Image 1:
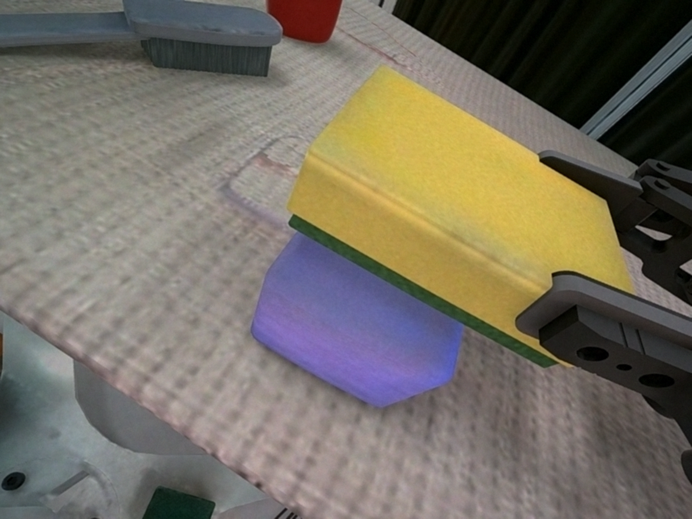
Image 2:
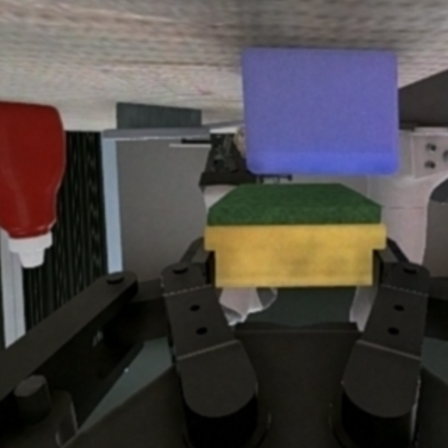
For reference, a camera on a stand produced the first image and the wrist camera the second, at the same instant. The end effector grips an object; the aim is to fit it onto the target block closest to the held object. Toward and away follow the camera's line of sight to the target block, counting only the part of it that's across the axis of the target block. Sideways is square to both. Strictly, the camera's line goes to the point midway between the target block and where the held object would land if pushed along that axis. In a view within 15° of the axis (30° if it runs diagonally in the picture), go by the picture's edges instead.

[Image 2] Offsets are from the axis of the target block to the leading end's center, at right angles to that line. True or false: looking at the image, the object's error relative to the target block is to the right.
False
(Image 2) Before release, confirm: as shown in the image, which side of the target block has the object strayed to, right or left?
Left
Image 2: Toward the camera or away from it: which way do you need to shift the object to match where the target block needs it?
Away
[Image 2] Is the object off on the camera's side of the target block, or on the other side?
the camera's side
